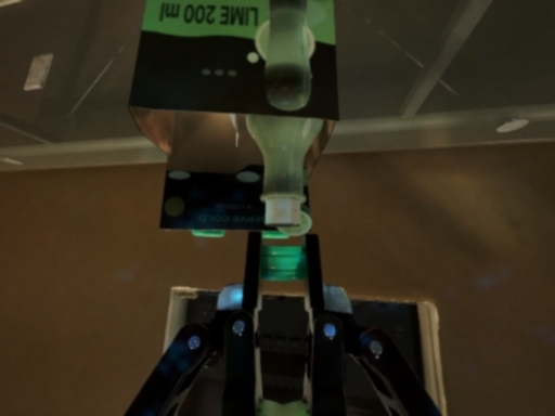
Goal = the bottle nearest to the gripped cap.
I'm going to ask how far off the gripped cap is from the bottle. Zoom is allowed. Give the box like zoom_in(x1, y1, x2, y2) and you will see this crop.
zoom_in(210, 200, 320, 310)
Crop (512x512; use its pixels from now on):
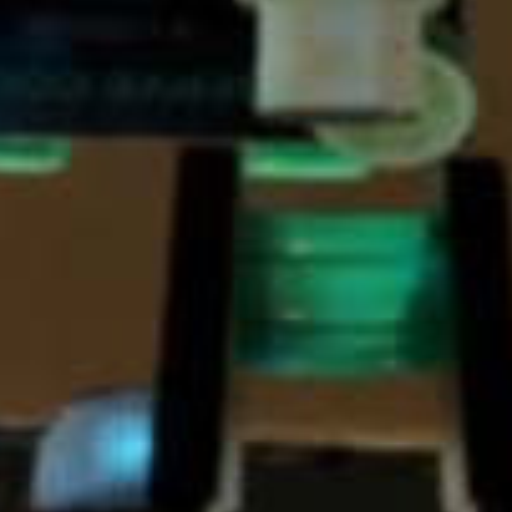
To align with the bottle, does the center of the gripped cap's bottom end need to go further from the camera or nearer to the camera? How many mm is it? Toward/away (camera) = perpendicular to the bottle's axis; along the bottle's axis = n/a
Hard to tell from this view: somewhere between 14.0 mm nearer and 7.0 mm further. I'd look again from closer, or from another side.
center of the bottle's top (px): (338, 116)
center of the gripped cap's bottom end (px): (339, 214)
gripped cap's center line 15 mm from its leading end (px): (338, 345)
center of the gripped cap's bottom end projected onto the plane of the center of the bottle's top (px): (341, 116)
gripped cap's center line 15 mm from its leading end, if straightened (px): (337, 346)
